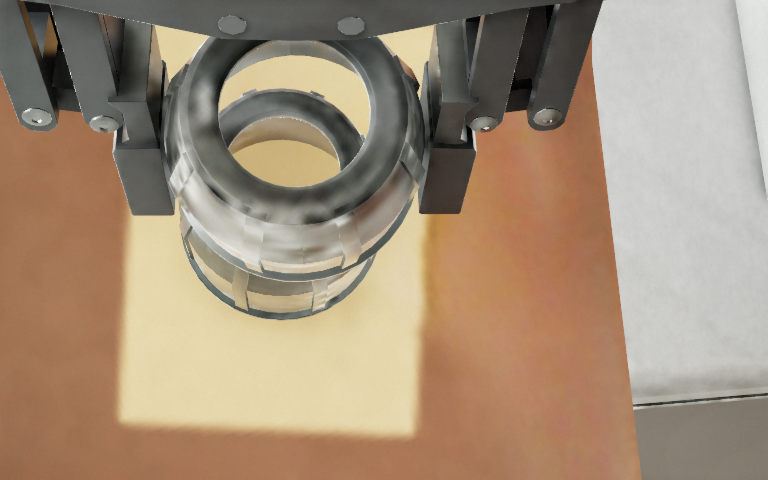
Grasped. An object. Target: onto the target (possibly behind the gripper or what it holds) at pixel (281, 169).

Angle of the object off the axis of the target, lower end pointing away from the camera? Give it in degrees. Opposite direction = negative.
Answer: 7

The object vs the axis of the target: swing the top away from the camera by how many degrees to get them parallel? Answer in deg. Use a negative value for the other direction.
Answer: 7

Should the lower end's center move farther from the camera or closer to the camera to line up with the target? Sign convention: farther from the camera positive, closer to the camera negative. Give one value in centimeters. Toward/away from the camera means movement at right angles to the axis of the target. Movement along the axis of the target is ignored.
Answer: -0.02

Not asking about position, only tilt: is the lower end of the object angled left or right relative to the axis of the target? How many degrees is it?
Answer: Right, 1°

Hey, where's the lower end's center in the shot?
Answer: (296, 158)

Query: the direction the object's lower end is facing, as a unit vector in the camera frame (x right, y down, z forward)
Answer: [-0.07, 0.09, 0.99]

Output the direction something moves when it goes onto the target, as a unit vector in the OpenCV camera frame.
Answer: [-0.09, 0.21, 0.97]

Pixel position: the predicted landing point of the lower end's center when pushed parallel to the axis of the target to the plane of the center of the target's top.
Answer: (296, 169)

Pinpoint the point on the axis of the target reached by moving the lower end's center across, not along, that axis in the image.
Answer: (281, 159)
